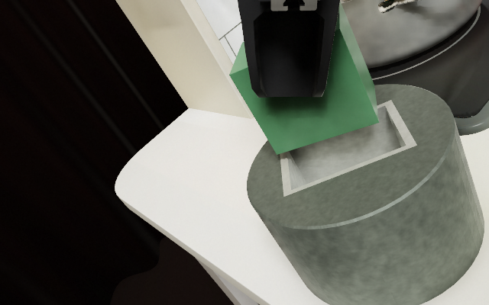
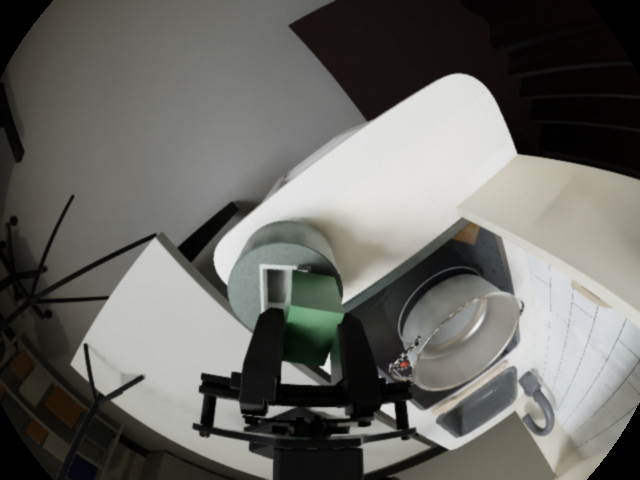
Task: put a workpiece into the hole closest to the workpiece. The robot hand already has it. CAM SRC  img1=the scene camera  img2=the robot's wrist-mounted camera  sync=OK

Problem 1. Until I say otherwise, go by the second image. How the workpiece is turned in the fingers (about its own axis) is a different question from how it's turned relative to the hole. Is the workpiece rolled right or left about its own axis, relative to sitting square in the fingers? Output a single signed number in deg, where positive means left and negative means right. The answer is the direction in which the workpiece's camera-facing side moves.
-7
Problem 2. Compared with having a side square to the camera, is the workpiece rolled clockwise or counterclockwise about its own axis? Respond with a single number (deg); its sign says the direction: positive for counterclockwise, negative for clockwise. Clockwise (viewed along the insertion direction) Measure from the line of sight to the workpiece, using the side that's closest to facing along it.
-15
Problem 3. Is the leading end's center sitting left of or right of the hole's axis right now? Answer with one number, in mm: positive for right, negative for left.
13.8
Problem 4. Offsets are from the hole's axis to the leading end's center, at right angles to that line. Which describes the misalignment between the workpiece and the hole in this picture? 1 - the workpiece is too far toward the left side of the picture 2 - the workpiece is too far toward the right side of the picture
2
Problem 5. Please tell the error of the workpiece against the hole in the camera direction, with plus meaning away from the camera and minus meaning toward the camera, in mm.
-1.1 mm
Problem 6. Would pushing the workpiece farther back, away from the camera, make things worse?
No
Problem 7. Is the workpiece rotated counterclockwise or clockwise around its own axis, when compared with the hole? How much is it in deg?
clockwise, 10°
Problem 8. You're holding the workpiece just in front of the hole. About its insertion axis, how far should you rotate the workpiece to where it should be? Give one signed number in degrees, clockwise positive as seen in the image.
-10°
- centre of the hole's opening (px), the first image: (339, 146)
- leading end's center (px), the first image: (326, 119)
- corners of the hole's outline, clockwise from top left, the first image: (286, 146), (384, 105), (406, 145), (291, 190)
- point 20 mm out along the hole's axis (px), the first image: (318, 101)
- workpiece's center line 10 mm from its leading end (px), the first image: (315, 98)
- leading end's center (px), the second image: (306, 299)
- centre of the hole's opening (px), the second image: (284, 297)
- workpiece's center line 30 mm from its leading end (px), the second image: (308, 331)
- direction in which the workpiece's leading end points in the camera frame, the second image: [-0.08, -0.34, 0.94]
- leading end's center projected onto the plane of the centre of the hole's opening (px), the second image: (306, 296)
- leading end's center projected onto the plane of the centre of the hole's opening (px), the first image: (330, 128)
